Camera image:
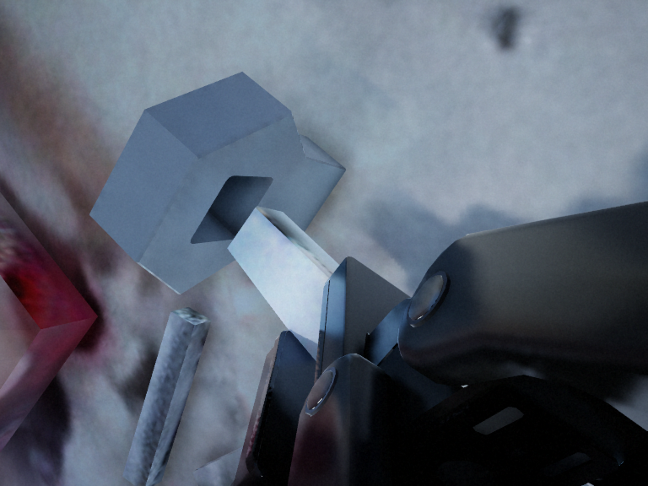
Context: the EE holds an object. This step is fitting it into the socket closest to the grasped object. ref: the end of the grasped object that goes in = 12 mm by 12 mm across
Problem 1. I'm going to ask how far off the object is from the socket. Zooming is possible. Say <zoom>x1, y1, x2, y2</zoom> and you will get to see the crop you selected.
<zoom>130, 90, 400, 360</zoom>
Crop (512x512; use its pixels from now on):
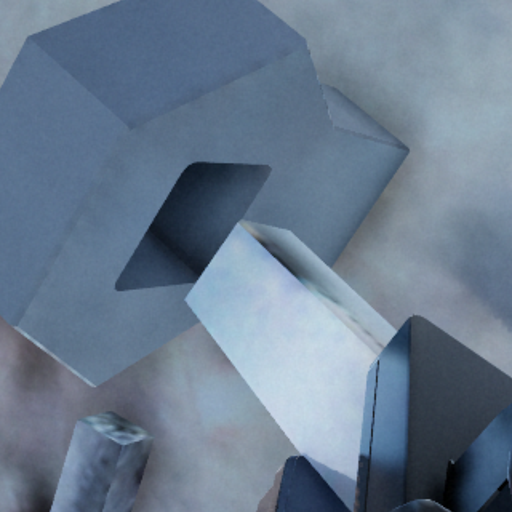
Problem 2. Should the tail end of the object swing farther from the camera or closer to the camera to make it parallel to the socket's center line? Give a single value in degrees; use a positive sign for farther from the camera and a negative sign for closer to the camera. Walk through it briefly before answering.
If it were straight, the object would be seen about 66° from end-on
It's seen about 63° from end-on
Its tail end leans 66 - 63 = 3° closer to the camera, so its leading end points farther from the camera
Answer: 3
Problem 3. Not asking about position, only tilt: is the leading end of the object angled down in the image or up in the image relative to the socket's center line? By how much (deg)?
up, 5°
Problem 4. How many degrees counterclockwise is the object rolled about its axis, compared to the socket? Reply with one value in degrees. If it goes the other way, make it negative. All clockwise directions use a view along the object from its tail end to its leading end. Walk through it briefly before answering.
Across its leading end, its midline runs from (206, 298) to (266, 224)
Matched to the socket, that would run from (210, 298) to (263, 224)
So it's rolled about 6° clockwise
Answer: -6
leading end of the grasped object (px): (236, 261)
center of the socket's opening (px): (195, 226)
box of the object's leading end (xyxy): [174, 217, 294, 301]
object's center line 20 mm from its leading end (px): (354, 392)
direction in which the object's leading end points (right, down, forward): [-0.64, -0.67, 0.37]
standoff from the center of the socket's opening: 6.5 mm
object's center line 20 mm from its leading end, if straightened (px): (369, 382)
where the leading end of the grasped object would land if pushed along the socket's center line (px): (196, 224)
